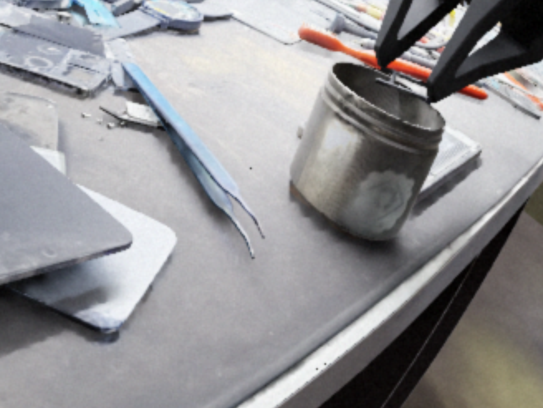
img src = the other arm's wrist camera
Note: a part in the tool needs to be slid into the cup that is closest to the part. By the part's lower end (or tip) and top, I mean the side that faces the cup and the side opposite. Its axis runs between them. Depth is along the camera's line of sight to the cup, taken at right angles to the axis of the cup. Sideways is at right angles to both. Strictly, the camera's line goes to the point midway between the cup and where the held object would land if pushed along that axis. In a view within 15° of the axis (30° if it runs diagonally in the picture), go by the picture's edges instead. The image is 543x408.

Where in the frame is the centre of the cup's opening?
[388, 93]
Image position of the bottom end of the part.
[404, 85]
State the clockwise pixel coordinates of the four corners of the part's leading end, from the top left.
[378, 67], [432, 87], [430, 105], [375, 83]
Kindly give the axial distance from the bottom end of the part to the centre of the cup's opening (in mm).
5.2
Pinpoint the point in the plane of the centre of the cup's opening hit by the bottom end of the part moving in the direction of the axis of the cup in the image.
[400, 96]
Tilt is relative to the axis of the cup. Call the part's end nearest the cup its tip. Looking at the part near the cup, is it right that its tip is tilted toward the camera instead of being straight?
No
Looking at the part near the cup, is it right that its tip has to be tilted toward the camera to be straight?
Yes
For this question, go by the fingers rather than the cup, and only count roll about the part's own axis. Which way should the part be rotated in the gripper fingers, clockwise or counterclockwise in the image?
Clockwise
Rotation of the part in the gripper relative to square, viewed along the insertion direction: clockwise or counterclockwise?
Counterclockwise
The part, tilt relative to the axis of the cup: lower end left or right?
right
